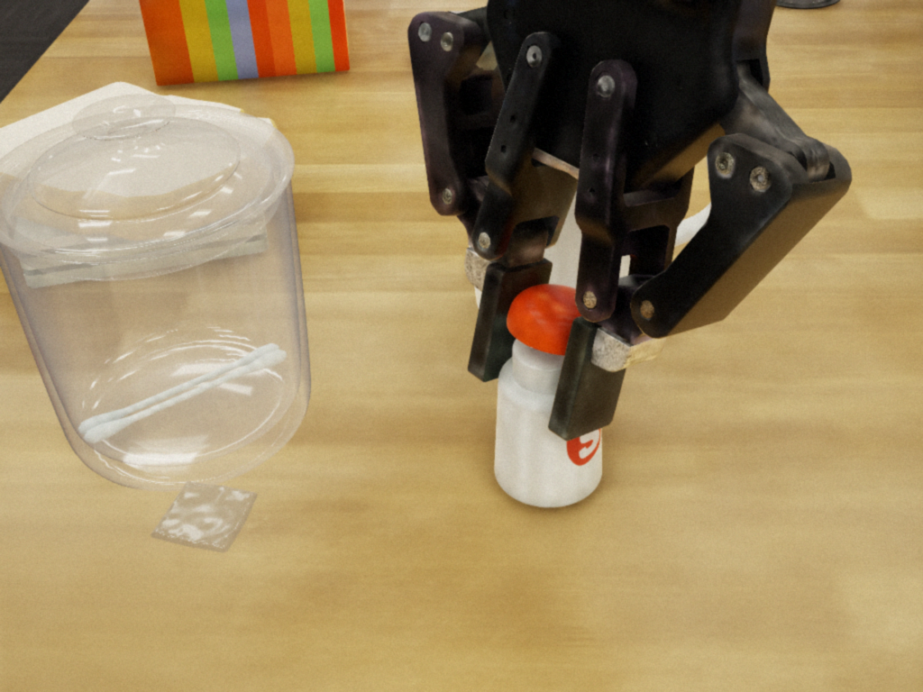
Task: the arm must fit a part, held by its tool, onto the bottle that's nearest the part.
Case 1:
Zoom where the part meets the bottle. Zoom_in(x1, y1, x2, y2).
zoom_in(470, 240, 640, 410)
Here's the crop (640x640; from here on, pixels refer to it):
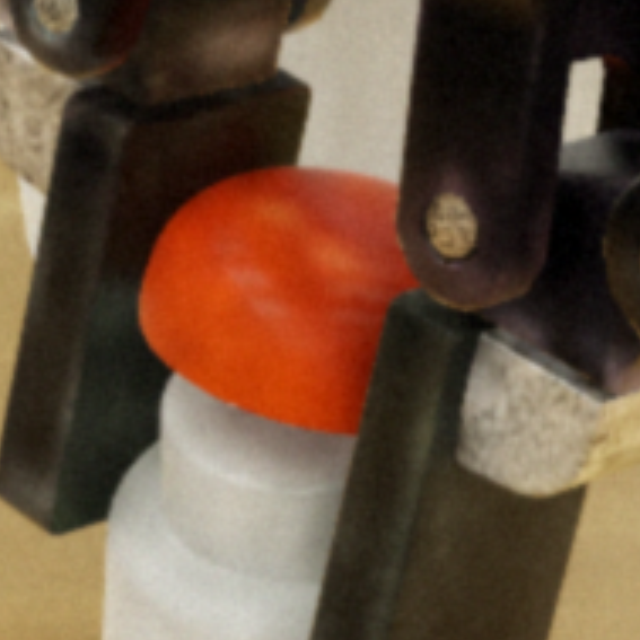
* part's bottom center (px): [323, 346]
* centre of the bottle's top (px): [300, 400]
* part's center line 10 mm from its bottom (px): [348, 233]
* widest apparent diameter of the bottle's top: 282 px
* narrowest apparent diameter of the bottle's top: 168 px
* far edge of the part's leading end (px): [319, 263]
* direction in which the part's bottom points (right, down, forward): [-0.15, 0.87, 0.47]
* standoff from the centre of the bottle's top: 4.0 mm
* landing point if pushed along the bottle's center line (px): [322, 387]
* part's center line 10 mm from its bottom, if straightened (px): [325, 242]
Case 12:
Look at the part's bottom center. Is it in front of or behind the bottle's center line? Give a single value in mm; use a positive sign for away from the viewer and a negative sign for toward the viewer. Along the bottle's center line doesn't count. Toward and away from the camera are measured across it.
+1.7
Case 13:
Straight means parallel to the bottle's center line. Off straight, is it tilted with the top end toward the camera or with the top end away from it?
Top away
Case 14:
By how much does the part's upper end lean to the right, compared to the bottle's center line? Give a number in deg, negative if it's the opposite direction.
+10
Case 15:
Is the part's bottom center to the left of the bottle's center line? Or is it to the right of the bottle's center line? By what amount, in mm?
1.7 mm right
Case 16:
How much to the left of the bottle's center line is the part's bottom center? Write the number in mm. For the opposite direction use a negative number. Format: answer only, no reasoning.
-1.7
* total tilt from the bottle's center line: 14 deg
